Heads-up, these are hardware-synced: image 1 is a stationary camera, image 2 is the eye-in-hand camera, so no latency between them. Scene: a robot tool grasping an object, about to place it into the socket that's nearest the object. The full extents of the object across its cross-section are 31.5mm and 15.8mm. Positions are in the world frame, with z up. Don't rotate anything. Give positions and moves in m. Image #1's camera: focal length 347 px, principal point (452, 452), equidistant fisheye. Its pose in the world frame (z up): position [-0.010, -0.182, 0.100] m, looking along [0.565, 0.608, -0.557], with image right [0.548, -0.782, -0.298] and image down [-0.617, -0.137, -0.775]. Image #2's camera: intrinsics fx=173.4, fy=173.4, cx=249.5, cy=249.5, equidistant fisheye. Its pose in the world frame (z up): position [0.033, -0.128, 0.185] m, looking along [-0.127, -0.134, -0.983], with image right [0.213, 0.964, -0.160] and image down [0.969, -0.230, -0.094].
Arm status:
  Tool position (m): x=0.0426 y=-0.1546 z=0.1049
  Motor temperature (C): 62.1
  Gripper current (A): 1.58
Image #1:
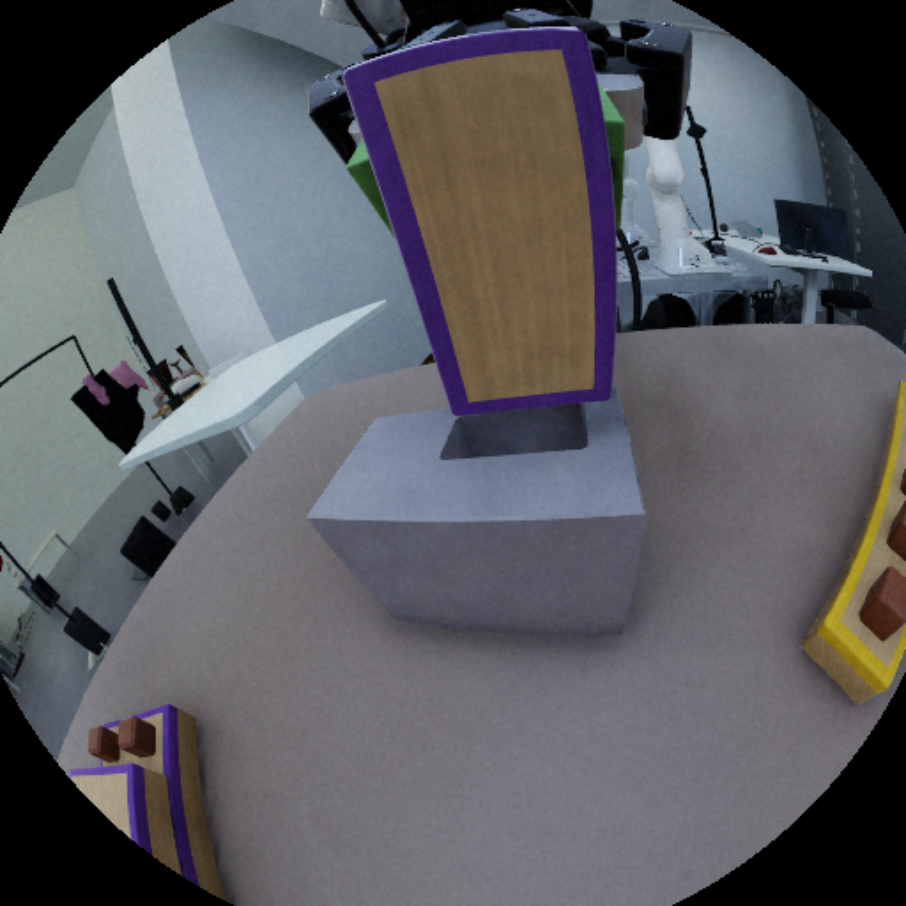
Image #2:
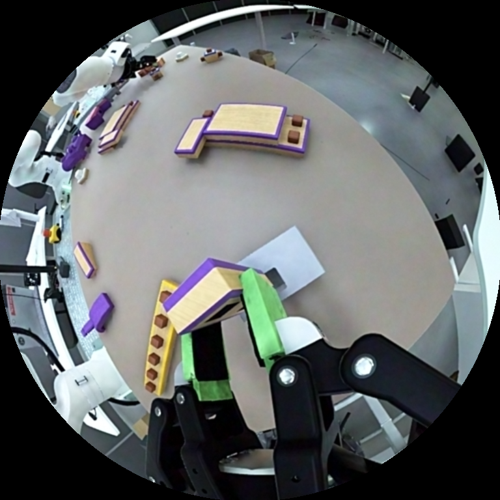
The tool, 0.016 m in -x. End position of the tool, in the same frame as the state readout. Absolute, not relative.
x=0.0266 y=-0.1546 z=0.1049
